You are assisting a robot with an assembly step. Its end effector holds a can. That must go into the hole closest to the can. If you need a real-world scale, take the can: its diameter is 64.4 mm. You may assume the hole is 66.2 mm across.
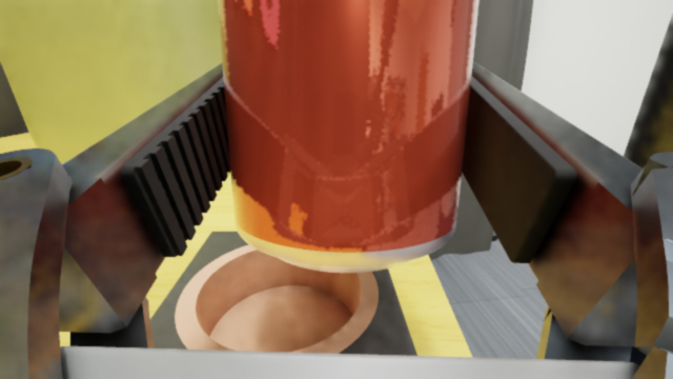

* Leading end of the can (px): [344, 236]
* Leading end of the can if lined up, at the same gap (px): [276, 208]
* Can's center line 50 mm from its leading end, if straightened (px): [347, 63]
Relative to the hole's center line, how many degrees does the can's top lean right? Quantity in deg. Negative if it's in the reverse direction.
0.7
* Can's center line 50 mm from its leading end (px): [346, 66]
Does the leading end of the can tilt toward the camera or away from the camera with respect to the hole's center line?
Toward
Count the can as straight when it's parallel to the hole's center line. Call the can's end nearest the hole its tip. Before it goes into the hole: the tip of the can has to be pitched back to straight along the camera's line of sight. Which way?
Away from the lens
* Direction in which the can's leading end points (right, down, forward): [-0.01, 0.97, 0.23]
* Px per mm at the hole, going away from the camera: 1.6
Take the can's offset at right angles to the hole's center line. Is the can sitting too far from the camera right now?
No
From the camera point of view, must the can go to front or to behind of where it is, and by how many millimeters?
To behind, 23.0 mm
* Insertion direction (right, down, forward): [-0.01, 0.94, 0.35]
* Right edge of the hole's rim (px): [360, 281]
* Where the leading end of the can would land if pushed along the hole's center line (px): [342, 324]
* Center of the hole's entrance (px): [281, 286]
